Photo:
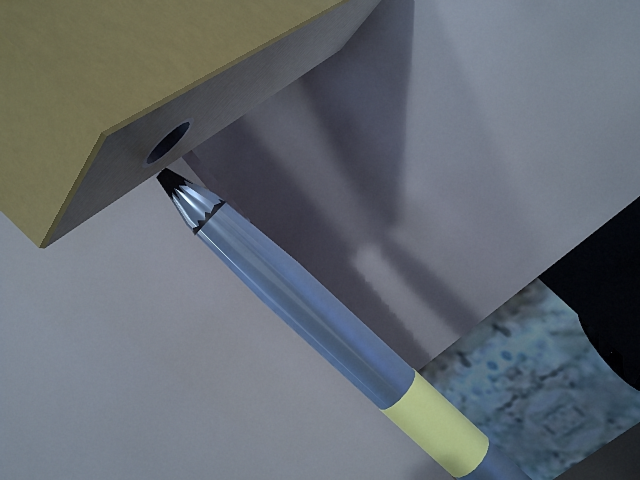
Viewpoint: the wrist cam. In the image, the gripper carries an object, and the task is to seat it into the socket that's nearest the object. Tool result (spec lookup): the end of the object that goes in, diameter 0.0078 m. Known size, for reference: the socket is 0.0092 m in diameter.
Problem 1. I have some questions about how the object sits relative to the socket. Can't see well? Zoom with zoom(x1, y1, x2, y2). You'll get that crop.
zoom(40, 60, 290, 310)
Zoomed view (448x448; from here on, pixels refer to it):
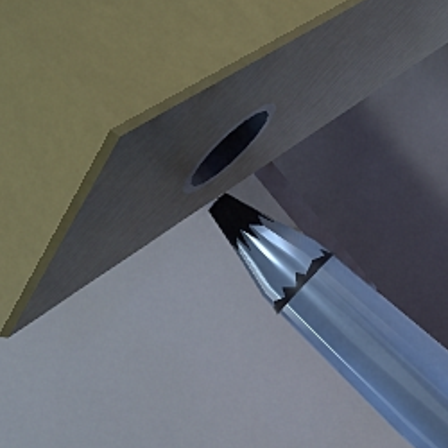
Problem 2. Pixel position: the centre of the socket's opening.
x=229, y=148
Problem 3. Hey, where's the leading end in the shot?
x=217, y=201
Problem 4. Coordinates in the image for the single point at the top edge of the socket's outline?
x=268, y=112
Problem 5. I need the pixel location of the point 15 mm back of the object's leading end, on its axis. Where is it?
x=345, y=319
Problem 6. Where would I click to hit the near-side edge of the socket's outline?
x=222, y=139
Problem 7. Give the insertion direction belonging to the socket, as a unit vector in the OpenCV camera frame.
[-0.70, -0.71, -0.05]
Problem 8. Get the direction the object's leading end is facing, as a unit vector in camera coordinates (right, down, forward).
[-0.72, -0.68, -0.12]
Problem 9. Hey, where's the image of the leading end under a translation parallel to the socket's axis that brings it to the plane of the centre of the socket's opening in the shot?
x=192, y=177
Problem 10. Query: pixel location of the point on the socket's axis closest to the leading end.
x=253, y=172
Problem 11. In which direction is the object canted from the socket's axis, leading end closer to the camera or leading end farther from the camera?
Closer
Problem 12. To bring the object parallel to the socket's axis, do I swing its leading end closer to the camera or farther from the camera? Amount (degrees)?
4° farther
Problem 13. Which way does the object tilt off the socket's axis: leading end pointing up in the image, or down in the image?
Down
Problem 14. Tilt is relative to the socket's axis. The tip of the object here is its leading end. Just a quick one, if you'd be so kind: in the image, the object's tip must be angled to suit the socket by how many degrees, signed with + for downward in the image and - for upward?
-2°
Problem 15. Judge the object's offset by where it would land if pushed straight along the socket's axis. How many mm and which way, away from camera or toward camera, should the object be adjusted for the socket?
2 mm away from the camera.
